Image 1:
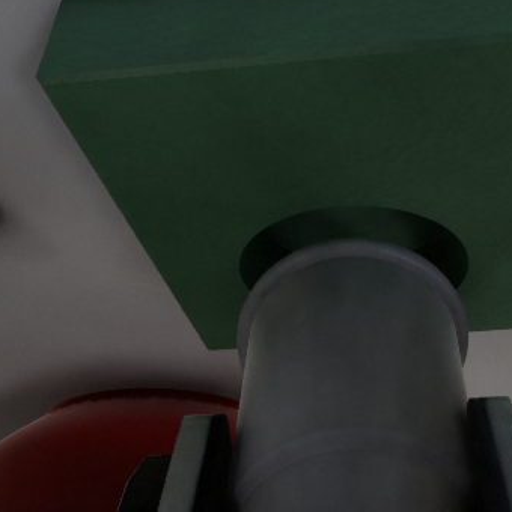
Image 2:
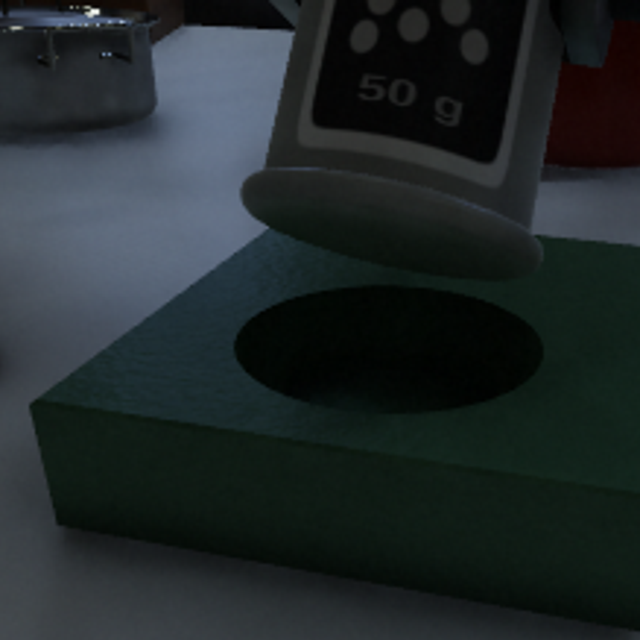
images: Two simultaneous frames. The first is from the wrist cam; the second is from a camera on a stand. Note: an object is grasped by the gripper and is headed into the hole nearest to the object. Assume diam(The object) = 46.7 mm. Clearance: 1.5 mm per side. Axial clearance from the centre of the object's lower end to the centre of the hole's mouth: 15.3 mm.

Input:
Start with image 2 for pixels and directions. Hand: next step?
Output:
Swing the object's back end 11° left and 28° closer to the camera, pivoting on its leading end. Then push it straight in.
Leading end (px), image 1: (353, 335)
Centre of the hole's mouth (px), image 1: (354, 270)
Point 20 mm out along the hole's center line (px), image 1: (355, 357)
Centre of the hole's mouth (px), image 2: (390, 340)
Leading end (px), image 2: (390, 245)
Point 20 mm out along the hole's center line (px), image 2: (391, 216)
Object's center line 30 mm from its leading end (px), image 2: (429, 49)
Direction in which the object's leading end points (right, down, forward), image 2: [-0.20, 0.98, 0.06]
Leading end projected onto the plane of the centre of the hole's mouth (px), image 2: (389, 338)
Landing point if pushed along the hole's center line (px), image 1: (352, 269)
